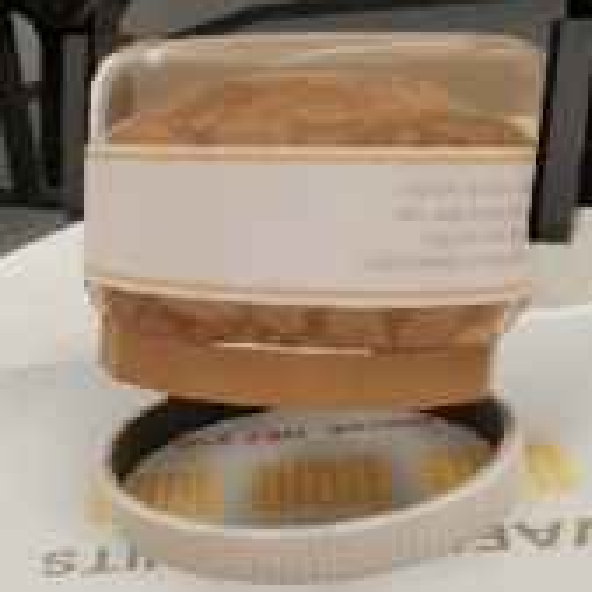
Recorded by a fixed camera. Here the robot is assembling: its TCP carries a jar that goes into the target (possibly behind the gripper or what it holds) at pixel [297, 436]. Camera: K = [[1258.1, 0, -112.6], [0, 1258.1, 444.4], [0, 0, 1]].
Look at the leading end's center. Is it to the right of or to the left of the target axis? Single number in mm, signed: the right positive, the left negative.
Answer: 0

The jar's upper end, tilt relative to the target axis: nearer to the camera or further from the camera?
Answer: further

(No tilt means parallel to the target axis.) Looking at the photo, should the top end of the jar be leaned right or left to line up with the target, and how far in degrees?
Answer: Left, 10.3°

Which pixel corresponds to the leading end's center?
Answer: [288, 372]

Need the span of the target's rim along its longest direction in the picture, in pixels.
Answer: 396

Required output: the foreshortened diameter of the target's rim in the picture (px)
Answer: 160

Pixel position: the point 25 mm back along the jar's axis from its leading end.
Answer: [298, 248]

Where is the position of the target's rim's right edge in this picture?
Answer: [504, 415]

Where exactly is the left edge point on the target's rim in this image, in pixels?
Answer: [109, 455]

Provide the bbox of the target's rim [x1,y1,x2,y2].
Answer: [110, 362, 504, 527]

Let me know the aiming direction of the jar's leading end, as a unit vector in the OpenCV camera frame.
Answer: [0.00, 0.97, 0.24]

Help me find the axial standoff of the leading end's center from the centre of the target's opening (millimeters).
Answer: 14

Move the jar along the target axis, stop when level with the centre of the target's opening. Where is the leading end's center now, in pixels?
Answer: [295, 434]

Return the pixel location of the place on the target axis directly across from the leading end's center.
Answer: [290, 373]
